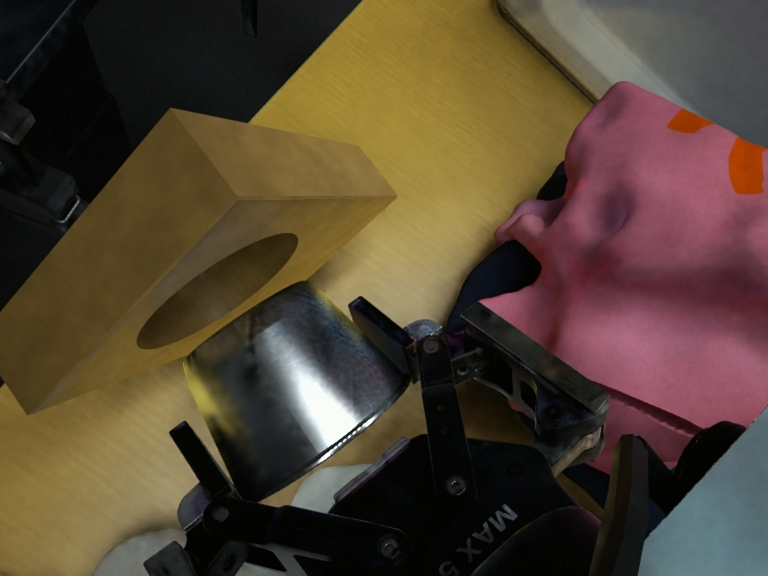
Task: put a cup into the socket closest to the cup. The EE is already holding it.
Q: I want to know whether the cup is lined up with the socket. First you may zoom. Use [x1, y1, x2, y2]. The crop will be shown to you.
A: [80, 180, 420, 520]
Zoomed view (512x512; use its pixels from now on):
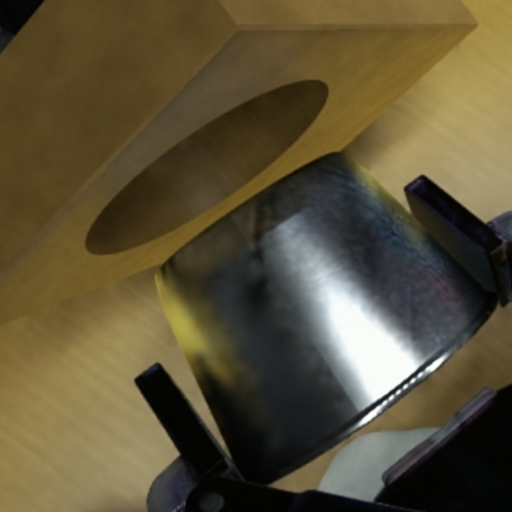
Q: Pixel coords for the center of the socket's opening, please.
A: (214, 169)
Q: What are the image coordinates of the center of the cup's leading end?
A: (249, 210)
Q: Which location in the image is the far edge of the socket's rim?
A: (232, 193)
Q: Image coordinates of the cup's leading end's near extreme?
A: (242, 201)
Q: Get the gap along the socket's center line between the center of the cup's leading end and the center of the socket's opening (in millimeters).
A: 10.1
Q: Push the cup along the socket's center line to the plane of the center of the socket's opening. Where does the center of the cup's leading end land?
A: (226, 179)
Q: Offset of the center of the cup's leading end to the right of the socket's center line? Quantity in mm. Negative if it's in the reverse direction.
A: 0.8
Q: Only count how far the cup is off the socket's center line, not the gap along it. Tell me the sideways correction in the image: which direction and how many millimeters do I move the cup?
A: Left, 0.8 mm
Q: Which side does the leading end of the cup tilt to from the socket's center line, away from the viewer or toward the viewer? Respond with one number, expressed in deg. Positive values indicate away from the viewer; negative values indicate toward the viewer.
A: -6
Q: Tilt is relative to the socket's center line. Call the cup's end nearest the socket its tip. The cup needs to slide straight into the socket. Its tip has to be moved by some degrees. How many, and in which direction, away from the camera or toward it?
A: 6 degrees, away from the camera.
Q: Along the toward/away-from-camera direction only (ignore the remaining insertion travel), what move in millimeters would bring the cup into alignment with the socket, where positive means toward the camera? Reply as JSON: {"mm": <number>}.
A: {"mm": 16.1}
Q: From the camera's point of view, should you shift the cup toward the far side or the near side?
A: The near side
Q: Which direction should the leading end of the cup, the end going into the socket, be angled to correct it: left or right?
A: left
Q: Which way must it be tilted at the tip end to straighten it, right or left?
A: left
